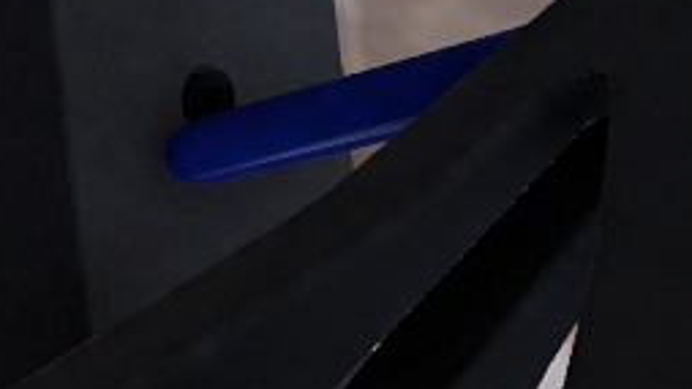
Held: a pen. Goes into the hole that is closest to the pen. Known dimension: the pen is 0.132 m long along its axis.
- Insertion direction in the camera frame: [-0.69, 0.08, 0.72]
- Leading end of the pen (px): (181,156)
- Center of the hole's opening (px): (208,99)
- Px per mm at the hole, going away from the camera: 6.1

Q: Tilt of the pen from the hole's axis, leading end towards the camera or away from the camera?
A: Towards
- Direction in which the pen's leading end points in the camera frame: [-0.79, 0.28, 0.55]

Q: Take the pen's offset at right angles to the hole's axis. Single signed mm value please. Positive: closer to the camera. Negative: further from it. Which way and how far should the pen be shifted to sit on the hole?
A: -6.6

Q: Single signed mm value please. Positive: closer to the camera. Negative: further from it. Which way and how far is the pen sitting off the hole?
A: 6.6

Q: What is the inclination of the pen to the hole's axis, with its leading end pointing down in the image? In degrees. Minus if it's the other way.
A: 12

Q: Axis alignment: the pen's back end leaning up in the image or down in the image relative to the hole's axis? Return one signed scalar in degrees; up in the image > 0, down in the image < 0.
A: 12
